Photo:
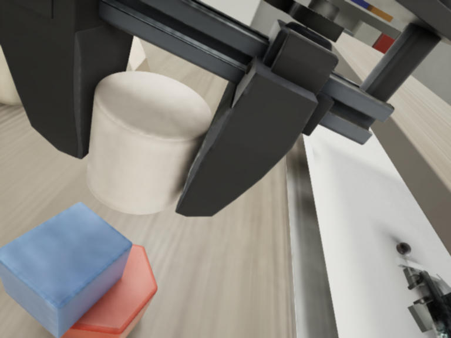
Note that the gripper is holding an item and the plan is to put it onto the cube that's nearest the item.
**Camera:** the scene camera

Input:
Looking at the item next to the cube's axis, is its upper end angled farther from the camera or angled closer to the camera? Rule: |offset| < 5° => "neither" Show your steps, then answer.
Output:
Leading end at (138, 177)
20 mm back along its center line: (151, 129)
If it were straight, that would be at (151, 128)
The difference has a component of 0.7 px closer to the camera
At about 2.18 px/mm, that's 0.7 / 2.18 = 0.3 mm
Its upper end leans asin(0.3 / 20) = 1° that way, so its leading end points farther from the camera
So: neither

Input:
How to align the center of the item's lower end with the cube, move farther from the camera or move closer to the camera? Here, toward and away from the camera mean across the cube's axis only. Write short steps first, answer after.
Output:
Leading end at (138, 177), cube at (70, 246)
Gap along the axis ≈ 28.5 mm
Pushed straight on, it lands at (125, 225)
Its miss has a component of 23.0 px farther from the camera
Scale that way ≈ 2.44 px/mm
Offset = 23.0 / 2.44 = 9.4 mm
So: closer
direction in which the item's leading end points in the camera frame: [-0.39, 0.68, 0.62]
